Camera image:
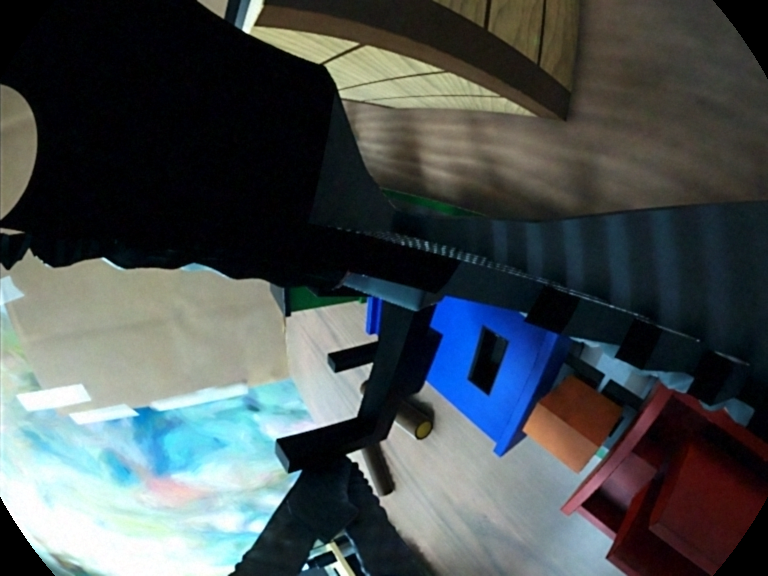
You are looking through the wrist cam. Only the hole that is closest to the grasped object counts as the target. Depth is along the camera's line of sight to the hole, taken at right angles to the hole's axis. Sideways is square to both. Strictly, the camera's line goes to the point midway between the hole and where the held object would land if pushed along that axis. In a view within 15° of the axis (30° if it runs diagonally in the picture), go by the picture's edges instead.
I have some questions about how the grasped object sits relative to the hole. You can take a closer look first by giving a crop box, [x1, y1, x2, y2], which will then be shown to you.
[280, 120, 620, 460]
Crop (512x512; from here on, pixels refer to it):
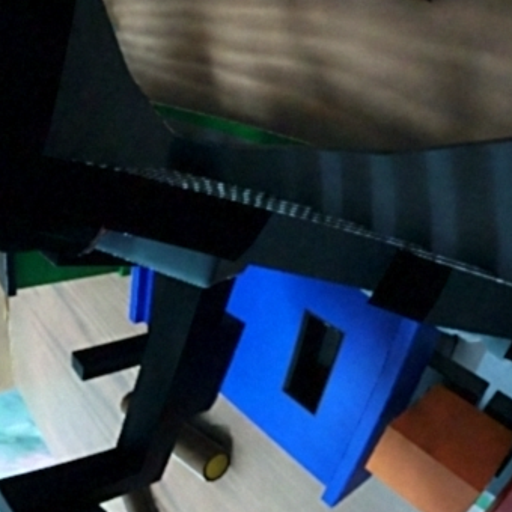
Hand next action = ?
Tilt the grasped object's rear end 3 degrees down in the image and 14 degrees away from the camera, pivoting on its leading end. Move the grasped object 9.0 mm down in the image. Then push it straight in.
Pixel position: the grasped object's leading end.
(219, 356)
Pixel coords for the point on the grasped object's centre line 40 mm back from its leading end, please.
(34, 394)
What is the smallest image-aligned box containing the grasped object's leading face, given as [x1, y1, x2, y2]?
[191, 304, 249, 406]
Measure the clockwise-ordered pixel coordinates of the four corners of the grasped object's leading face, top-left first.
(221, 304), (249, 322), (216, 406), (191, 386)
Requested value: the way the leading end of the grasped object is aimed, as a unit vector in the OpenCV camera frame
[0.73, 0.02, 0.68]
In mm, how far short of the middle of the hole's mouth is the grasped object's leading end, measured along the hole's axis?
23.7 mm
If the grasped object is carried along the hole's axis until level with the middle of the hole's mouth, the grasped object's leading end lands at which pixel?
(297, 328)
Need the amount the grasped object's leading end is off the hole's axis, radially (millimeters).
9.0 mm
